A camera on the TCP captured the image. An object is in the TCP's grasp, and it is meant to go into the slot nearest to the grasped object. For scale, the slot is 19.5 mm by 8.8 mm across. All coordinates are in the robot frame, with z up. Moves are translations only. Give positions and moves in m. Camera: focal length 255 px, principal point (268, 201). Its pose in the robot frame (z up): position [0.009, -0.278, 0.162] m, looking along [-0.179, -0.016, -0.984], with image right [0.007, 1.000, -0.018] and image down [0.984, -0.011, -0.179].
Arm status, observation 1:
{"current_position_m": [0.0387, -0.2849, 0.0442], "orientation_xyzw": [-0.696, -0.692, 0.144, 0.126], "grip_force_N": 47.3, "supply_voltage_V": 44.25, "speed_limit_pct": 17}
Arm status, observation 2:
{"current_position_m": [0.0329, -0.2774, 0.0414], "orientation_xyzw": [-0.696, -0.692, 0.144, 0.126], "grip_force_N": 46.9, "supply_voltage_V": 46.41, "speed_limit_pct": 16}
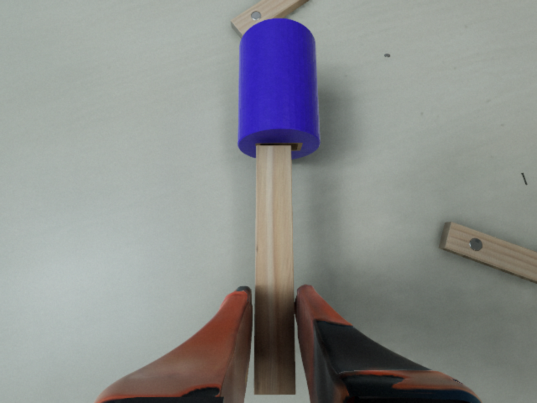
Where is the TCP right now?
[0.0329, -0.2774, 0.0414]
